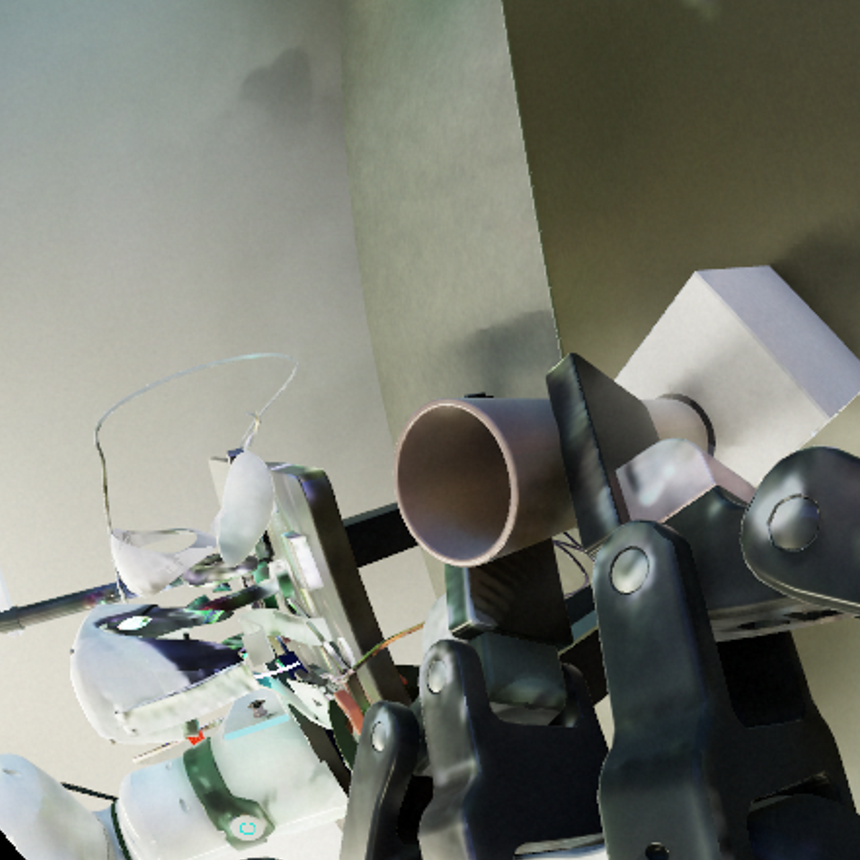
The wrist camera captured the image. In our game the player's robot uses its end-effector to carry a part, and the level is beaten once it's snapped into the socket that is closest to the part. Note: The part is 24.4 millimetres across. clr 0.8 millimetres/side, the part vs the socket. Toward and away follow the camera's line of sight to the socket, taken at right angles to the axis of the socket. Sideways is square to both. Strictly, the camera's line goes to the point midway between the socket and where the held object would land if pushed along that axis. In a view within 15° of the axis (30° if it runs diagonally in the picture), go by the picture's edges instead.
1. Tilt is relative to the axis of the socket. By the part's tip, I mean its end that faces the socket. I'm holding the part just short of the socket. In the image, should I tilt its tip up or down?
Up
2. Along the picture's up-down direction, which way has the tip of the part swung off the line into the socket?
Downward
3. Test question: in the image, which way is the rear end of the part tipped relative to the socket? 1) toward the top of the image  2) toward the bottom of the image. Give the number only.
1
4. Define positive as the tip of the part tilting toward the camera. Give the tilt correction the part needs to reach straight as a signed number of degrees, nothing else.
20.3
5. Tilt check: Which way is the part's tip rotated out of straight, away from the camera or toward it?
The tip is rotated 20.3° away from the camera.
